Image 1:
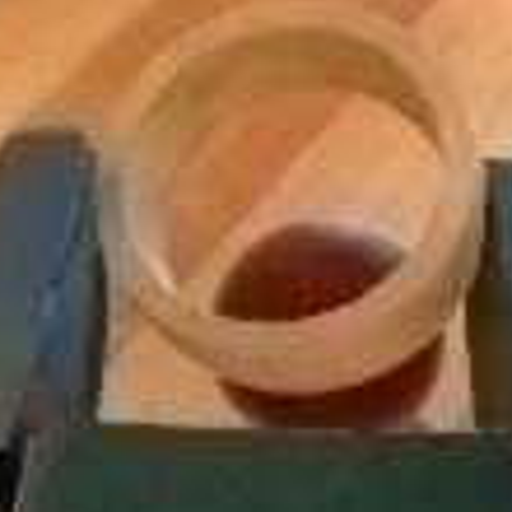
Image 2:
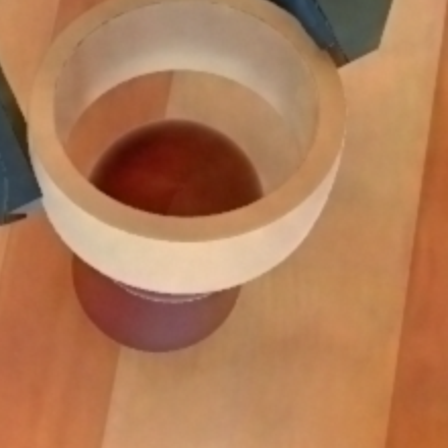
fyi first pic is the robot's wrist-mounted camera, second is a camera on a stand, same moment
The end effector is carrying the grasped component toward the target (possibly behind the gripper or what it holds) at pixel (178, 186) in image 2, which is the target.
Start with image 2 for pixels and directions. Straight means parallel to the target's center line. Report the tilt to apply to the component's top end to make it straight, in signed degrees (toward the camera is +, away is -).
+15.0°
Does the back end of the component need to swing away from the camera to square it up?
No
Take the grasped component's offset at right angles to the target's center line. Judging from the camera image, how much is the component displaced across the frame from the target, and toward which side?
0.7 mm toward the left
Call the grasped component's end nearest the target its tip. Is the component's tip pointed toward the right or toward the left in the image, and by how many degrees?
Toward the right, 5.3°
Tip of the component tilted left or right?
Right
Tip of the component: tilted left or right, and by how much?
Right by 5.3°
